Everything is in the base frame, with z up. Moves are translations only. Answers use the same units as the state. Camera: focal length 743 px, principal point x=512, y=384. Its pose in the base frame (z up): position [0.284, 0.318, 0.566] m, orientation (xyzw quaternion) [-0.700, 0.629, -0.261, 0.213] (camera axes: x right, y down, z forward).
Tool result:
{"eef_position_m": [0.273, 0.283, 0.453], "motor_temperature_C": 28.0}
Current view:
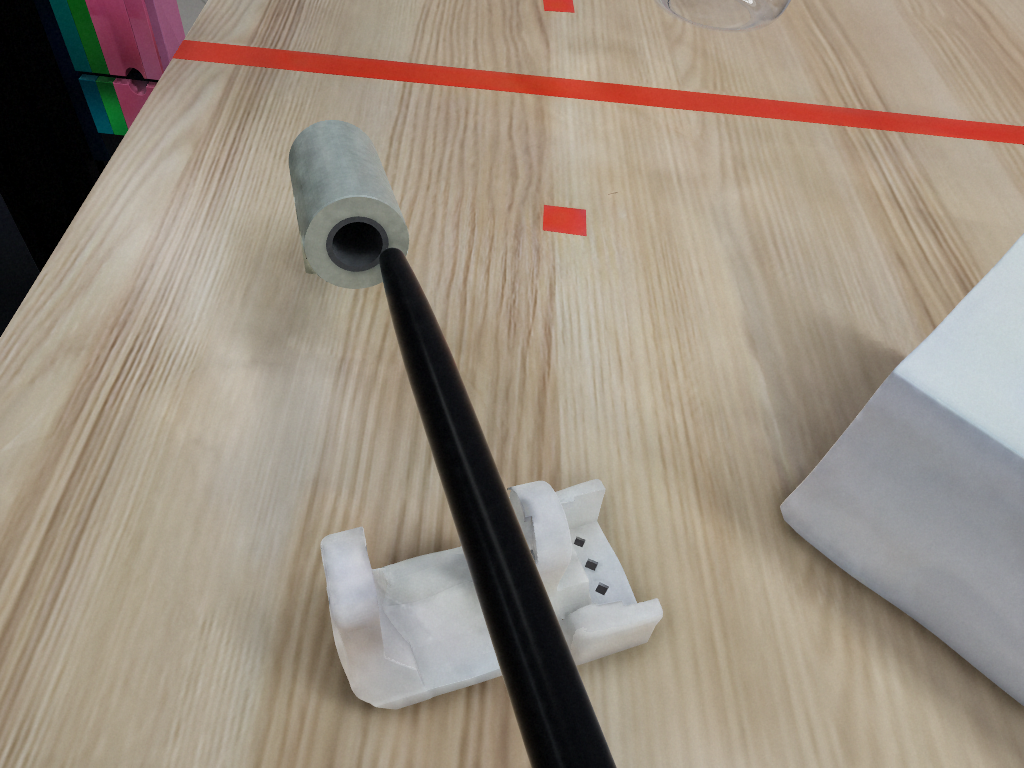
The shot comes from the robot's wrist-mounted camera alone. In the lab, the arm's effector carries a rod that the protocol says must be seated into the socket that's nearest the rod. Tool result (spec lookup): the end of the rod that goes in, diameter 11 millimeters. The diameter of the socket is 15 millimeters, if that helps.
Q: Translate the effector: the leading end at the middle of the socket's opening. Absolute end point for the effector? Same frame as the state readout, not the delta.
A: [0.283, 0.295, 0.446]
